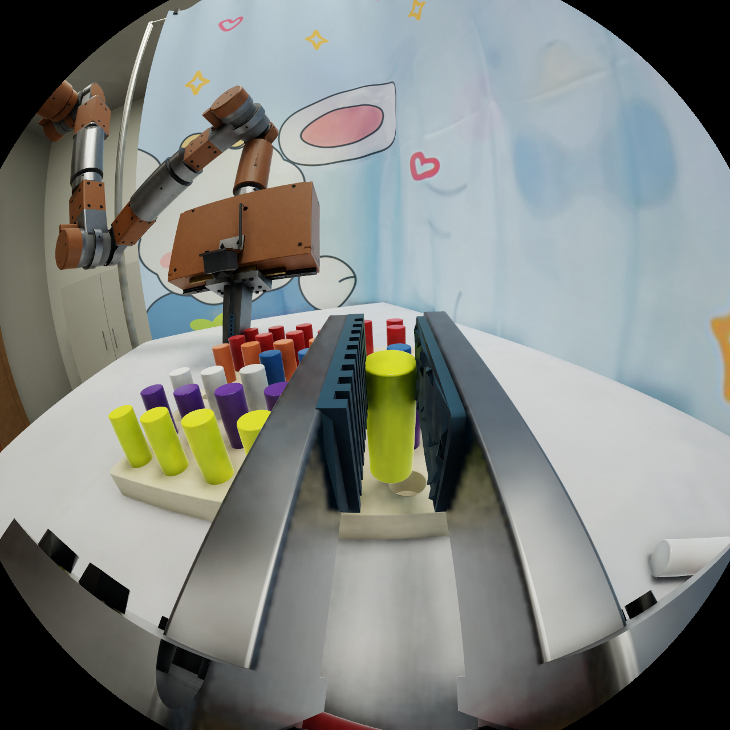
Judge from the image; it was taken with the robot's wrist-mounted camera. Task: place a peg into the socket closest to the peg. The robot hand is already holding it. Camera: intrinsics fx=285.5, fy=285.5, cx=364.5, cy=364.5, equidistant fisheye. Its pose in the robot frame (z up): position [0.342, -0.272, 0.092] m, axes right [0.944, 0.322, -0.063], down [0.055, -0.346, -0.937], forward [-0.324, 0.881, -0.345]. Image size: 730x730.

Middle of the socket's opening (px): [407, 482]
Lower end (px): [391, 467]
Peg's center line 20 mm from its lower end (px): [390, 422]
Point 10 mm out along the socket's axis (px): [408, 462]
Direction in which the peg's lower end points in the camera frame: [0.06, 0.88, 0.46]
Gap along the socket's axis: 12 mm
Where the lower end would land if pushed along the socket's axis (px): [391, 492]
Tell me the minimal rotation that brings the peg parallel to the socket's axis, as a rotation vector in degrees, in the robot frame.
[-7, -2, 0]
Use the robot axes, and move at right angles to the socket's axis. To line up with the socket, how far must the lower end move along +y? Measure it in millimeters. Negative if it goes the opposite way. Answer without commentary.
6
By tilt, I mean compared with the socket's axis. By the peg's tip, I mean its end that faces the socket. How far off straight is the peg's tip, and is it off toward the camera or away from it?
7°, away from the camera
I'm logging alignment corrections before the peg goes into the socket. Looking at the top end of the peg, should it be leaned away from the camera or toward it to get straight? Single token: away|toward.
away
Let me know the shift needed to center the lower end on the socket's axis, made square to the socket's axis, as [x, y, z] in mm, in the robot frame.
[4.4, 6.3, 0.0]
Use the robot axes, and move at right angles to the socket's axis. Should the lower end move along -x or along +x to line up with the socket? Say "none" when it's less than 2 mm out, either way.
+x
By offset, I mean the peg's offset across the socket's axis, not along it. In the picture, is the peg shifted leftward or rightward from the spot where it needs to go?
It's shifted leftward.
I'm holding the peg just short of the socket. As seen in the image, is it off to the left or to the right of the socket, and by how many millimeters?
To the left, 6 mm
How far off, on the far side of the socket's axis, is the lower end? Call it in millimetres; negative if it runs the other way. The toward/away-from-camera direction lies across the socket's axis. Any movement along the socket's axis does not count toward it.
-5
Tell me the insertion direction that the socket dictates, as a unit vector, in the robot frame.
[0.00, 0.00, -1.00]
